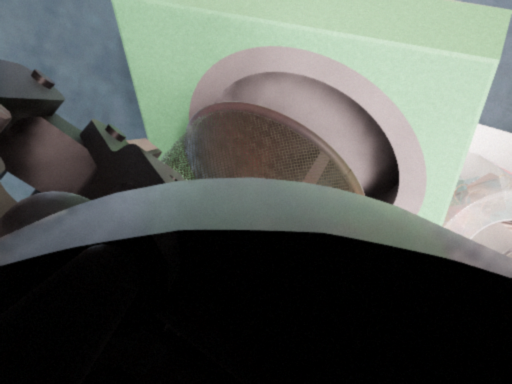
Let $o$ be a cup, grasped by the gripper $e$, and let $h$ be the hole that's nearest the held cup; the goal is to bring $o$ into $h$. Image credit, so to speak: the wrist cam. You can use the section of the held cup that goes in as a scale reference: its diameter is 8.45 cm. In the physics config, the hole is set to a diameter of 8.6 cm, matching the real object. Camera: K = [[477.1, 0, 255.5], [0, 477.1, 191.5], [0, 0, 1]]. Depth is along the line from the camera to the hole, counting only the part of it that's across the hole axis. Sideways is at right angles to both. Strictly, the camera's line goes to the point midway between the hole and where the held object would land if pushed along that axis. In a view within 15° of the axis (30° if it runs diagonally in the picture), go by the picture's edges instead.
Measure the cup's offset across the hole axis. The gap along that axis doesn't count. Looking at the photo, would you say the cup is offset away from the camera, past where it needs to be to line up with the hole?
Yes
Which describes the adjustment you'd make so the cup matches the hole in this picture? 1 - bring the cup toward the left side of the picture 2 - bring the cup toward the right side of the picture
2
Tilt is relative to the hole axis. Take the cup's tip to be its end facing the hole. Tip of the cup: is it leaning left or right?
Right.
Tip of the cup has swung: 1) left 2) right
2
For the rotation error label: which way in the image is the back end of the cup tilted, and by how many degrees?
Left, 2°
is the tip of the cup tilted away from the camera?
no
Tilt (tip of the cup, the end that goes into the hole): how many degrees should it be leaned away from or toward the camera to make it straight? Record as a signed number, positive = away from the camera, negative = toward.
7°
